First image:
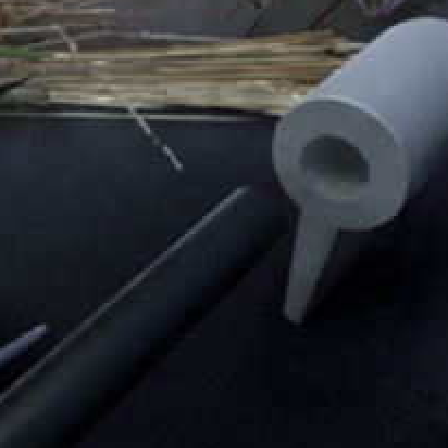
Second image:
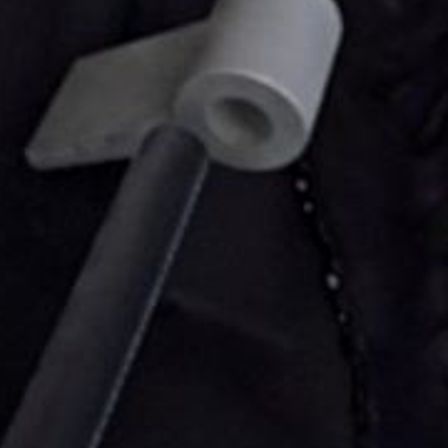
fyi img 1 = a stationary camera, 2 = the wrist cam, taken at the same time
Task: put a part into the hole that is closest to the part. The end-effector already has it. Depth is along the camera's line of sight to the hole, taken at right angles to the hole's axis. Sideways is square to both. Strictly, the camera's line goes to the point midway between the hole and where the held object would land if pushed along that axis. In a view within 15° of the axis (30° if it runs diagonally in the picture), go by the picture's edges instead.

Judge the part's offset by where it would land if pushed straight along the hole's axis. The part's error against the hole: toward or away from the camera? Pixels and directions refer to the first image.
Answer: Away
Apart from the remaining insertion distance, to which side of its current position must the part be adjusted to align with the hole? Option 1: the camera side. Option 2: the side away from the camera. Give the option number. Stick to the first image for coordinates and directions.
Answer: 1
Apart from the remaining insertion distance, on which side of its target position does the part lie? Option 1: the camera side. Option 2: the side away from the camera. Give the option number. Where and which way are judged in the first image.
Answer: 2
